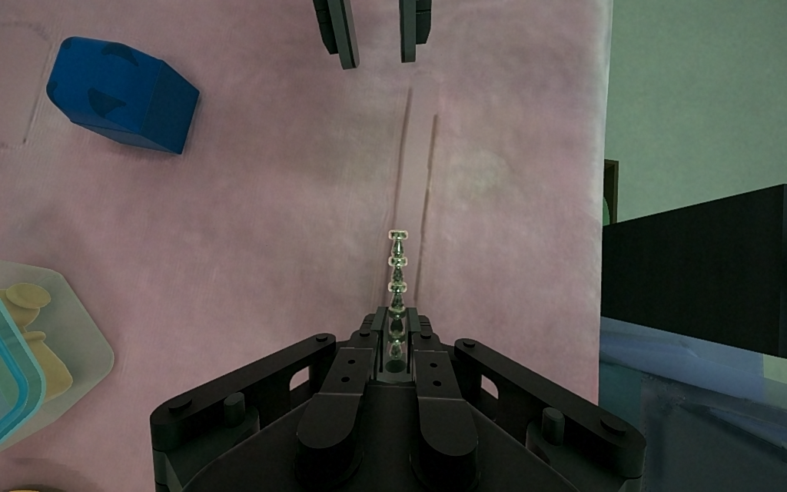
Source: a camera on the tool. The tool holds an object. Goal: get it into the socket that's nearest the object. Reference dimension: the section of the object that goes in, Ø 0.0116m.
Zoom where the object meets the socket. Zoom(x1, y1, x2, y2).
zoom(340, 290, 440, 390)
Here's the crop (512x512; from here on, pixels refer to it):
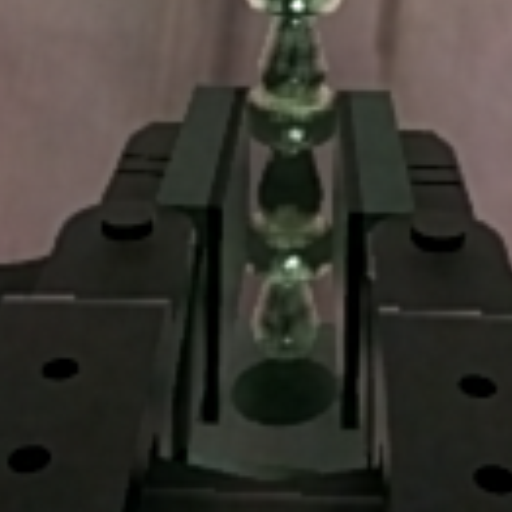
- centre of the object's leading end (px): (284, 347)
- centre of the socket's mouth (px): (284, 389)
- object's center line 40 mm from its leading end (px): (291, 34)
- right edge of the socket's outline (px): (337, 384)
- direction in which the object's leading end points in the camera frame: [-0.02, 0.99, 0.10]
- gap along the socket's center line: 2.2 mm
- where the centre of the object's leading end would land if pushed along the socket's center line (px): (286, 363)
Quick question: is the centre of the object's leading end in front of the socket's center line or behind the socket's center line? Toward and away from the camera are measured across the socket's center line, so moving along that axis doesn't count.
behind
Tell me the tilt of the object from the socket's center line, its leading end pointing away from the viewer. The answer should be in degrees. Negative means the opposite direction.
-3
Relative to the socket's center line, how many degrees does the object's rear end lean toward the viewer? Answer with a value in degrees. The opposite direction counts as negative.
-3
